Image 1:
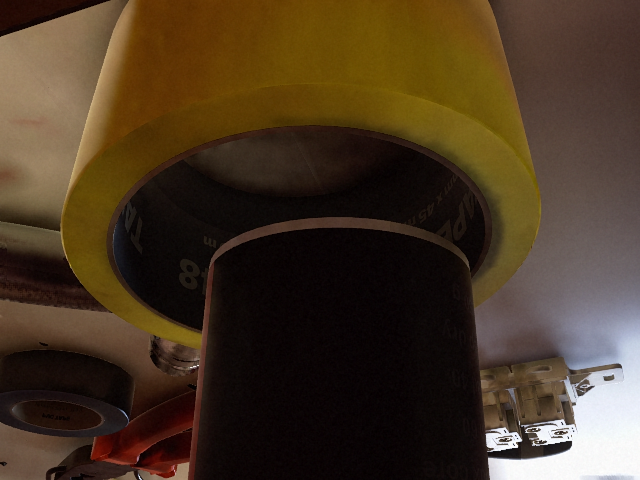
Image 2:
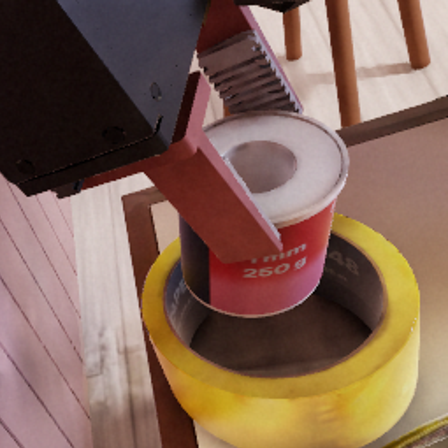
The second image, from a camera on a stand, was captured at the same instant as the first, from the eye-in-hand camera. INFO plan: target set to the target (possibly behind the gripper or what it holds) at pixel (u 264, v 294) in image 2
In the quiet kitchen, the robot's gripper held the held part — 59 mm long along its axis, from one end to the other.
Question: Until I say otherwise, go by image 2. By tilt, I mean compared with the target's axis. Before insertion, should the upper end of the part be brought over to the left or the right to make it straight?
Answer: left
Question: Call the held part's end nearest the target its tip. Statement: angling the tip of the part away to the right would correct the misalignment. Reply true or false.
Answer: true
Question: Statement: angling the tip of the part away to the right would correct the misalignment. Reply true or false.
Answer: true
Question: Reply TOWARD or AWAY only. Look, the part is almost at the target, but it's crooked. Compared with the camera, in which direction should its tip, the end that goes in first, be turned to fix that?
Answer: TOWARD
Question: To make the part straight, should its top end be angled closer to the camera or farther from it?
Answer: It should be angled farther from the camera.
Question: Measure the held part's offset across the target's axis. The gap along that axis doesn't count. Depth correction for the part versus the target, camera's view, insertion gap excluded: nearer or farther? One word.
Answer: nearer
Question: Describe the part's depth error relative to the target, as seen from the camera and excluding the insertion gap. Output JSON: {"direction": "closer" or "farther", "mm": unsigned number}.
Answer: {"direction": "farther", "mm": 10.3}
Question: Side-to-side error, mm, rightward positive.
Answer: -3.2 mm
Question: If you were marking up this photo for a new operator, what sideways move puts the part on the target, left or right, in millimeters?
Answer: Right, 3.2 mm
